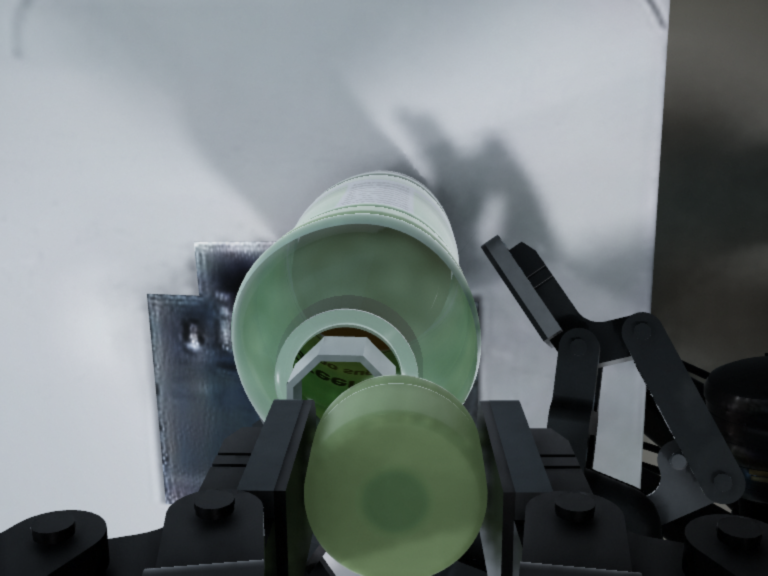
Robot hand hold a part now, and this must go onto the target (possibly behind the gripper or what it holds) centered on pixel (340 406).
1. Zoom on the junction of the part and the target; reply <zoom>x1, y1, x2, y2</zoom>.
<zoom>210, 176, 610, 576</zoom>
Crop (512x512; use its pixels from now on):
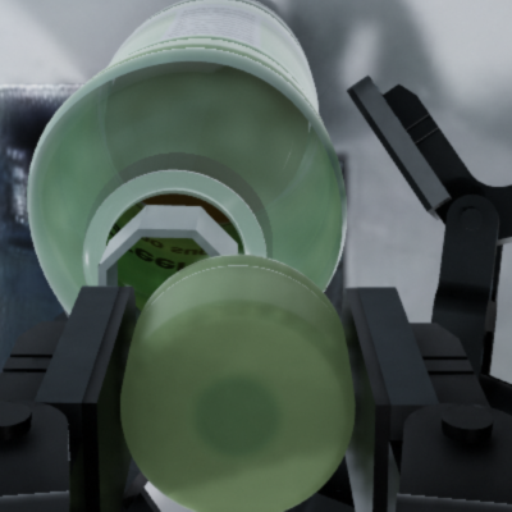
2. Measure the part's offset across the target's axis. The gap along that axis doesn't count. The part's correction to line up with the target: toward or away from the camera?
Away
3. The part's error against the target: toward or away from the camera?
Toward
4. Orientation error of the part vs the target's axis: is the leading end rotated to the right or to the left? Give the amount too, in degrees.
0 deg
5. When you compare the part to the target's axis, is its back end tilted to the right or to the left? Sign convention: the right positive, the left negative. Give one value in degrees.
0
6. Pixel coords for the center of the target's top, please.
(166, 295)
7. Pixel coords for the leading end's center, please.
(239, 357)
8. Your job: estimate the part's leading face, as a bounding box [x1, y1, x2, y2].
[131, 254, 346, 456]
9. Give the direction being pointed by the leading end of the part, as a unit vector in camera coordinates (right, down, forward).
[0.03, -0.22, 0.98]
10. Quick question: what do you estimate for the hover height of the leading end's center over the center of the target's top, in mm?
31.2 mm
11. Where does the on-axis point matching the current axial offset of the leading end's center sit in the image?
(148, 372)
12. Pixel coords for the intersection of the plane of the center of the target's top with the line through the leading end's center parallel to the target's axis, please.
(242, 282)
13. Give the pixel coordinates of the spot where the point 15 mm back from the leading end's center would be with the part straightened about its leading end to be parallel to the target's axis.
(236, 404)
